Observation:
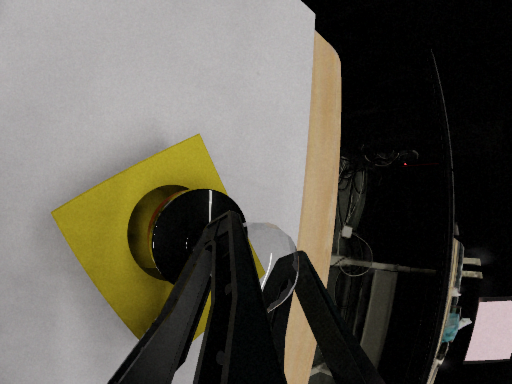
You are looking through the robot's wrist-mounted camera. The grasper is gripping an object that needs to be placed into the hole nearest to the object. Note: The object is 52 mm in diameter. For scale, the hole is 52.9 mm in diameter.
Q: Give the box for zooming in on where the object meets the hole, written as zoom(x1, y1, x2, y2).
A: zoom(80, 74, 390, 384)
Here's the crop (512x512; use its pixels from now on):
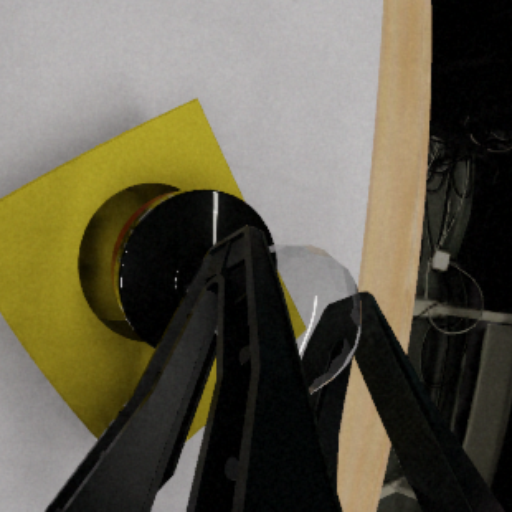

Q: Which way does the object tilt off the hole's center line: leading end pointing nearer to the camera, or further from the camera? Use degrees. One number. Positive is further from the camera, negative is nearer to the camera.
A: +3

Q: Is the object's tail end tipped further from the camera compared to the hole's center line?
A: no

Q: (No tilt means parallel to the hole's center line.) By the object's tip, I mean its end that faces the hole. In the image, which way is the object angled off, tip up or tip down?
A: Tip up

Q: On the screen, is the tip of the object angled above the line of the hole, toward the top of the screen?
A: Yes

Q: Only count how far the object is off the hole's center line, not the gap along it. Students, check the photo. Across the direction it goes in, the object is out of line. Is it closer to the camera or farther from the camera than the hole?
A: Farther
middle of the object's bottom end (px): (184, 266)
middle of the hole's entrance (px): (156, 263)
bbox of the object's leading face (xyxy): [110, 191, 249, 337]
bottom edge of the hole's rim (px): (142, 342)
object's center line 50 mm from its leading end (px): (267, 311)
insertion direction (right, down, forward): [-0.66, 0.05, 0.75]
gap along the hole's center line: 5.1 mm
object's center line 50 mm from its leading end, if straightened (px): (283, 283)
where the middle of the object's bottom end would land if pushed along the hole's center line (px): (177, 265)
